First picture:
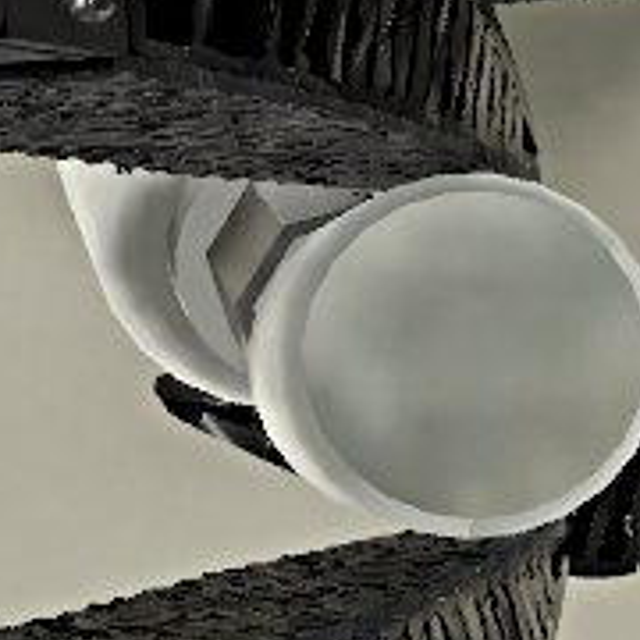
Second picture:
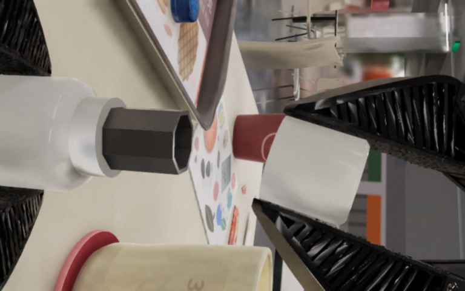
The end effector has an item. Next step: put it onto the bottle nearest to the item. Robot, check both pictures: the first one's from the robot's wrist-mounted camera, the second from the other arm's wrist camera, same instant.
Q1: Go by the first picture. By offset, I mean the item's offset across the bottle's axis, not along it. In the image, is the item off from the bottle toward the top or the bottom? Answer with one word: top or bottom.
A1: top
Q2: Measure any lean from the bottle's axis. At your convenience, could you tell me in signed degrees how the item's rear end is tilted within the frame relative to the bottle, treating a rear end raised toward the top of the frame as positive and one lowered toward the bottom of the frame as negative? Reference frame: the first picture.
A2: +14°
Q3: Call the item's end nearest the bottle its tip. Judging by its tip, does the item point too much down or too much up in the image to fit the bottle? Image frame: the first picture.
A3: down
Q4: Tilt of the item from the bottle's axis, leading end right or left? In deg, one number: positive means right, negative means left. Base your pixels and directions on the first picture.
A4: 1
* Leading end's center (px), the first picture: [428, 358]
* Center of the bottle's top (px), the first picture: [364, 314]
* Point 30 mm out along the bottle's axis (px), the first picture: [427, 392]
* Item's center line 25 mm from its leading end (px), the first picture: [478, 355]
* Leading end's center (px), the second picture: [274, 157]
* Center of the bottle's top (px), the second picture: [183, 142]
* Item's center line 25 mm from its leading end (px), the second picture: [352, 183]
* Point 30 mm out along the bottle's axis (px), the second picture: [274, 148]
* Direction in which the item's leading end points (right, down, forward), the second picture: [-0.93, -0.31, 0.21]
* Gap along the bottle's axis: 30.0 mm
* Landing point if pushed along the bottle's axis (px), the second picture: [182, 151]
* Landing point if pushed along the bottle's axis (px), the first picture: [365, 283]
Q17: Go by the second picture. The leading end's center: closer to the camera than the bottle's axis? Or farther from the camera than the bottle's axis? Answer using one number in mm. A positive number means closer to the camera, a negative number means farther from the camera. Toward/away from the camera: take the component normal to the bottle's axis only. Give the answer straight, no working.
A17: 0.5
